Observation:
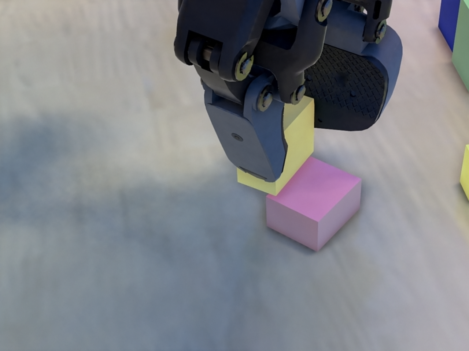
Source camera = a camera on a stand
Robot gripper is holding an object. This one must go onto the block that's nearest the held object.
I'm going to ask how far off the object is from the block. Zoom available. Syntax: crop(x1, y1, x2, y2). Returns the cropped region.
crop(150, 30, 400, 280)
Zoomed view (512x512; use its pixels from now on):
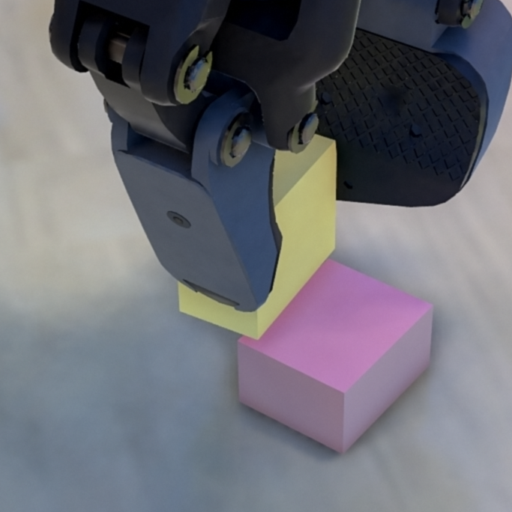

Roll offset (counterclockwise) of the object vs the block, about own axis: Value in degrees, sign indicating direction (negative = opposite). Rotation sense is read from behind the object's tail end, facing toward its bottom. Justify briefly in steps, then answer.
Across its bottom, its midline runs from x=220, y=265 to x=297, y=292
Matched to the block, that would run from x=223, y=262 to x=294, y=295
So it's rolled about 7° counterclockwise
Final answer: 7

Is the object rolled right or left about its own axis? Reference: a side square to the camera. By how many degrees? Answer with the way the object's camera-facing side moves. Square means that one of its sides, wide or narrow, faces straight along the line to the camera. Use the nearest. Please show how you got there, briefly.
Across its bottom, its midline runs from x=220, y=265 to x=297, y=292
Square to the camera, that would run from x=214, y=280 to x=302, y=278
So it's rolled about 30° left
Final answer: left, 30°

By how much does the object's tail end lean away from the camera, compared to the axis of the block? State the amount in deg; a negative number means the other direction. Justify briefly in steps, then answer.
Bottom at x=258, y=279
10 mm back along its center line: x=257, y=238
If it were straight, that would be at x=257, y=238
The difference has a component of 0.1 px toward the camera
At about 3.35 px/mm, that's 0.1 / 3.35 = 0.0 mm
Its tail end leans asin(0.0 / 10) = 0° that way
Final answer: 0

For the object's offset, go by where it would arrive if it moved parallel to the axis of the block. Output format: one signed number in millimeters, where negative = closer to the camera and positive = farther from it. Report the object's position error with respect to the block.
10.6
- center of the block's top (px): x=336, y=322
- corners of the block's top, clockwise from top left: x=236, y=340, x=328, y=257, x=434, y=304, x=344, y=393
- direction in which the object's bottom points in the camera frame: [0.05, 0.76, 0.65]
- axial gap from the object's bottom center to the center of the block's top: 1.7 mm
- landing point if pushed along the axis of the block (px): x=258, y=286
